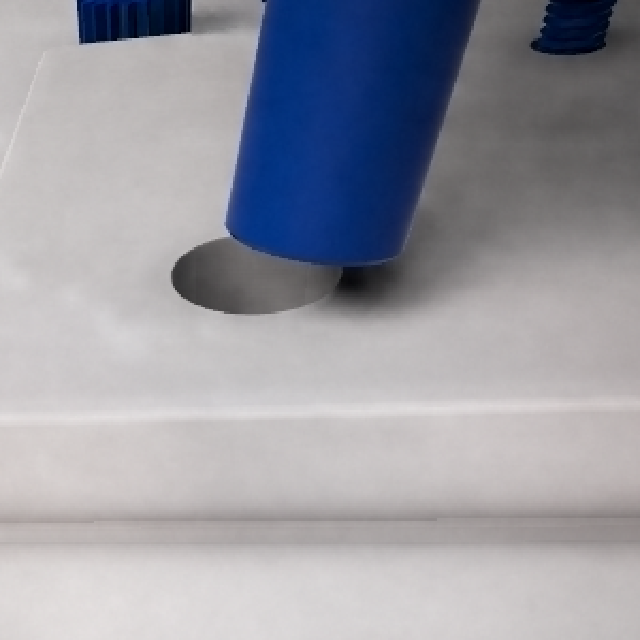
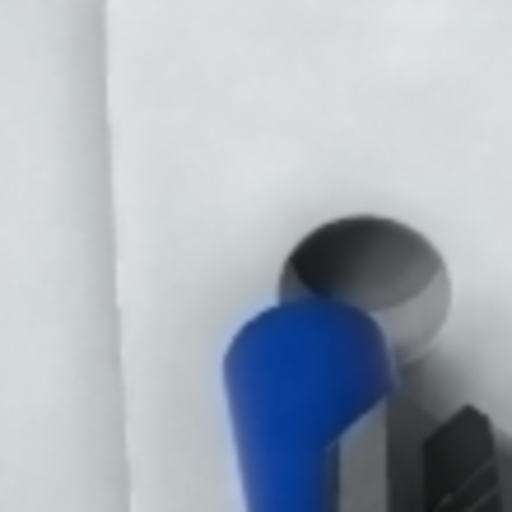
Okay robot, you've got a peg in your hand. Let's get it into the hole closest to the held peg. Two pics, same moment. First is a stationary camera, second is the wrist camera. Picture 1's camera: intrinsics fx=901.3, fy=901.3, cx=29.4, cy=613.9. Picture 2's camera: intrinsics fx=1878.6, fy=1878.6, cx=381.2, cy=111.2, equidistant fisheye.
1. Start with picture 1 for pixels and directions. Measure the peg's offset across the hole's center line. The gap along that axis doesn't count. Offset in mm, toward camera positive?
5 mm
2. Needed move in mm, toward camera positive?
-5 mm
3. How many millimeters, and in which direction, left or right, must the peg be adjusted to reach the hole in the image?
5 mm, left
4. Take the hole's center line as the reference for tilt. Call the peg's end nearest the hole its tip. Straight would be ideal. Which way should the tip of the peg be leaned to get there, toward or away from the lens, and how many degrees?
Away from the lens, 11°
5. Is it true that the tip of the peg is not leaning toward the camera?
No
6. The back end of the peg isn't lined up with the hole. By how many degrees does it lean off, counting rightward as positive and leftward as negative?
+8°
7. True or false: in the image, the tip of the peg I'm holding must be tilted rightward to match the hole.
True
